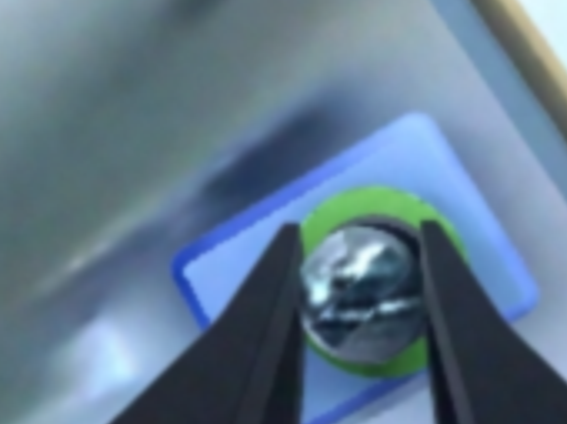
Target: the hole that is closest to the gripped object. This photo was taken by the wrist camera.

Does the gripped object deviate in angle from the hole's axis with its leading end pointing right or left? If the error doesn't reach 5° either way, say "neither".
neither
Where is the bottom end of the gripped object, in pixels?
(362,289)
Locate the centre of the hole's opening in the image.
(376,282)
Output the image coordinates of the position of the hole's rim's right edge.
(436,283)
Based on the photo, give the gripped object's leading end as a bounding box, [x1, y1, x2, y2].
[301, 226, 425, 353]
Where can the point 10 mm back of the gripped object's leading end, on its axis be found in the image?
(361,297)
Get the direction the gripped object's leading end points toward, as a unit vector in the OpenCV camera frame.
[0.16, 0.15, 0.98]
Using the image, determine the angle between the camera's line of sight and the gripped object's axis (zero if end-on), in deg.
7°
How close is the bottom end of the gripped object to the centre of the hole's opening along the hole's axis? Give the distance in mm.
Unclear when looking along the axis: probably 8 to 24 mm. A side view would settle it.
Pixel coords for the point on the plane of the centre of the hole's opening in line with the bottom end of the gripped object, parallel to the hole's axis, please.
(361,279)
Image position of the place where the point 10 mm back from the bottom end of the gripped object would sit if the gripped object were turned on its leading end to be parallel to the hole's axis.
(363,300)
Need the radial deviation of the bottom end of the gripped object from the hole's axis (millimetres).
3.0 mm
